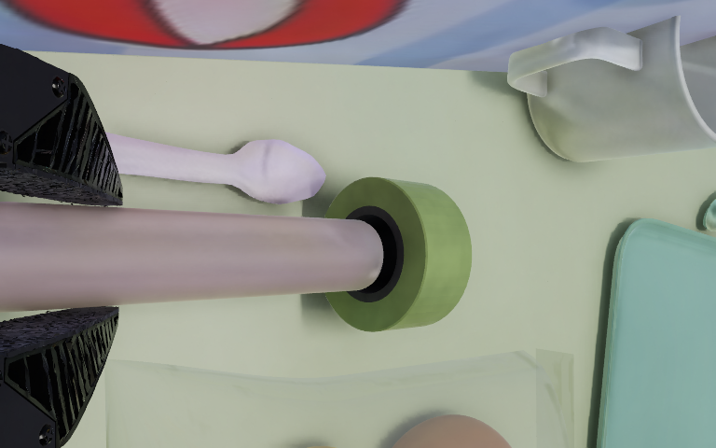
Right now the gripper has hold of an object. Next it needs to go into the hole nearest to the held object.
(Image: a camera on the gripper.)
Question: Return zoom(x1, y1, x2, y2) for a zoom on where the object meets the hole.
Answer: zoom(150, 70, 470, 390)
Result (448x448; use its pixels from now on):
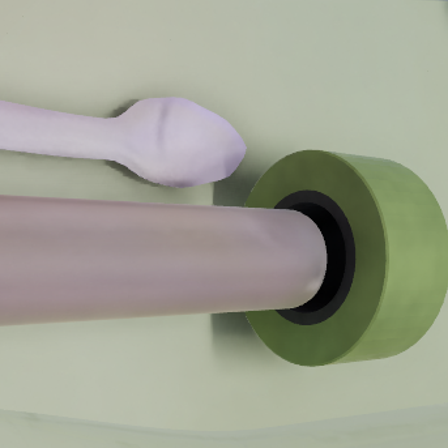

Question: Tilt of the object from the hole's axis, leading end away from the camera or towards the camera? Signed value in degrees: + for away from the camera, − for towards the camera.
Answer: 1

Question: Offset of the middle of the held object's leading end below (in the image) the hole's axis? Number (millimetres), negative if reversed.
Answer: 0.5

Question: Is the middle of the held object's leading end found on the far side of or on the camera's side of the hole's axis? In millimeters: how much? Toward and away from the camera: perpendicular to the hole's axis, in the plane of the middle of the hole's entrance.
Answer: 3.1 mm to the camera's side

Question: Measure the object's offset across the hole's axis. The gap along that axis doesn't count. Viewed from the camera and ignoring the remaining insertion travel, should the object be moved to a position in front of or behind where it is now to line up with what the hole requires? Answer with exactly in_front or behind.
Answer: behind
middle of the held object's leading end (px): [293, 258]
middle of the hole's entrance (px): [303, 257]
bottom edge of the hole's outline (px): [303, 314]
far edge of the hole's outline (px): [265, 257]
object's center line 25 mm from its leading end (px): [232, 259]
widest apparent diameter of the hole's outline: 111 px
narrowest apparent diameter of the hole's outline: 80 px
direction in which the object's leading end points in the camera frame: [0.70, 0.03, 0.72]
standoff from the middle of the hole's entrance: 7.6 mm
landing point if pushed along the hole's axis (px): [310, 259]
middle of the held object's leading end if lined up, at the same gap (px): [286, 257]
